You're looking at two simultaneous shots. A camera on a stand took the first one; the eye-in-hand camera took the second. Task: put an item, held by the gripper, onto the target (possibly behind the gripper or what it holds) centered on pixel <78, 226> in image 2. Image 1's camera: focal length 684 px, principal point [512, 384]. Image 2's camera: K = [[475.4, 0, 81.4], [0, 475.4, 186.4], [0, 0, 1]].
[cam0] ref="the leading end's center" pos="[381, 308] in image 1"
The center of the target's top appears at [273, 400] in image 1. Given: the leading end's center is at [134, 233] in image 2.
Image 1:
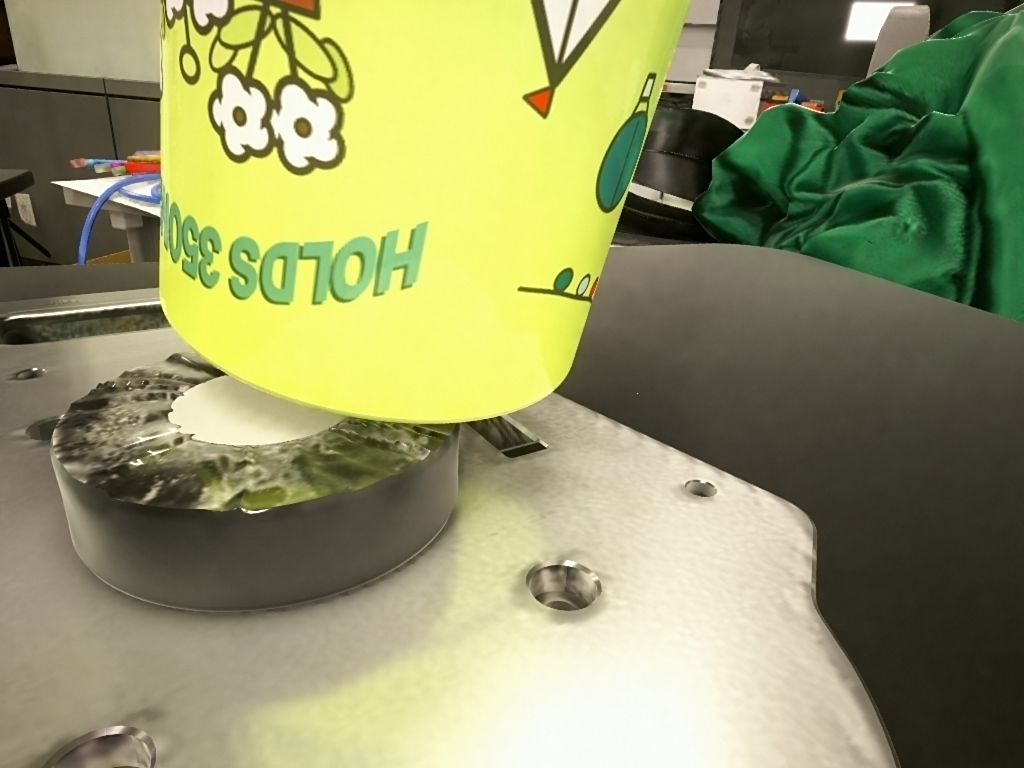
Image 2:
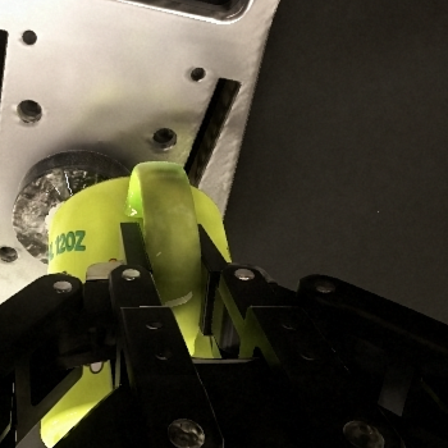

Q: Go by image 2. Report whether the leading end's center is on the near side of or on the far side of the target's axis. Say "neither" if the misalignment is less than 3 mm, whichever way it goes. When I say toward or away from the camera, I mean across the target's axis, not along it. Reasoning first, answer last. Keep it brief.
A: Image 2: leading end at [134, 233], target at [78, 226]
Image 1: leading end at [381, 308], target at [273, 400]
Let g be the gap along the axis, d the offset away from image 2's camera, and s the offset to the right in image 2
s ≈ 29.3 mm
In image 2 it looks 0.9 mm out along the axis: 0.64 g + 0.76 d - 0.07 s = 0.9
In image 1 it looks 17.8 mm out along the axis: 0.91 g - 0.38 d + 0.18 s = 17.8
Solving: g = 11.4 mm, d = -5.7 mm
So: near side

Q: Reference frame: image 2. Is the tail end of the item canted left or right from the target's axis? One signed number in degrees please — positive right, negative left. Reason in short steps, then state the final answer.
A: Leading end at [134, 233]
10 mm back along its center line: [136, 249]
If it were straight, that would be at [135, 246]
The difference has a component of 0.9 px right
At about 2.06 px/mm, that's 0.9 / 2.06 = 0.4 mm
Its tail end leans asin(0.4 / 10) = 2° that way, so its leading end points left
So: 2

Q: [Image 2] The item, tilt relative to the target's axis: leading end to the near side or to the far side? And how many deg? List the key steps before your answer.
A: Leading end at [134, 233]
10 mm back along its center line: [136, 249]
If it were straight, that would be at [135, 246]
The difference has a component of 3.4 px to the far side
At about 1.53 px/mm, that's 3.4 / 1.53 = 2.2 mm
Its tail end leans asin(2.2 / 10) = 13° that way, so its leading end points to the near side
So: near side, 13°
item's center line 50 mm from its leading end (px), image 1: [423, 63]
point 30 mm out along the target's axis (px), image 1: [259, 242]
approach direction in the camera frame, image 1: [-0.06, 0.91, 0.40]
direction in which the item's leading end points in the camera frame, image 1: [-0.25, 0.83, 0.50]
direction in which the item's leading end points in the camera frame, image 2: [0.00, -0.74, 0.67]
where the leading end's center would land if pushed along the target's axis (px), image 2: [133, 219]
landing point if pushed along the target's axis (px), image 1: [382, 357]
